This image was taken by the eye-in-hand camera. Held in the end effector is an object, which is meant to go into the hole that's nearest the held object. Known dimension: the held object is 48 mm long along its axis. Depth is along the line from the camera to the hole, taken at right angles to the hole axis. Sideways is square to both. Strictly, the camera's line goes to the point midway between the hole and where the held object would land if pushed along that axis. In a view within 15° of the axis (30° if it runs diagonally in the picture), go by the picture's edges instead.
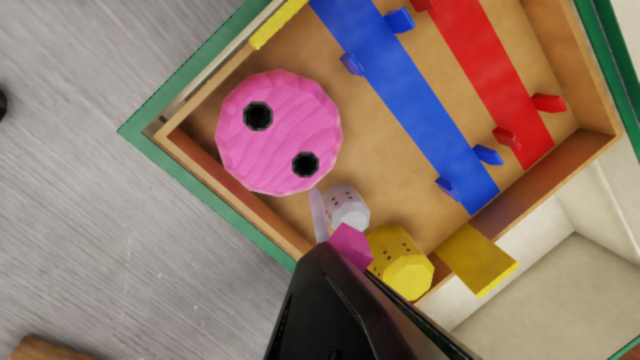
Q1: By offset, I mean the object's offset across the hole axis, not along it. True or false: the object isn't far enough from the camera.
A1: False
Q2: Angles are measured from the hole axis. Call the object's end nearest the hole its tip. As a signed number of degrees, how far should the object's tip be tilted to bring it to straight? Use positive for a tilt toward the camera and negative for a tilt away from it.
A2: -3°
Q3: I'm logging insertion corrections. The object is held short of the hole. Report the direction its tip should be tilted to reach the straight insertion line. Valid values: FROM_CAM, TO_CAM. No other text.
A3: FROM_CAM
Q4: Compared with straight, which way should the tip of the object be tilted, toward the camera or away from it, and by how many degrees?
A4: Away from the camera, 3°
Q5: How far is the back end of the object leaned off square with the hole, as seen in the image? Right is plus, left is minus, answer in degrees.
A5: -7°
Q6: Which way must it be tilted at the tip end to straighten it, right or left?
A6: left
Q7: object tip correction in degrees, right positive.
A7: -7
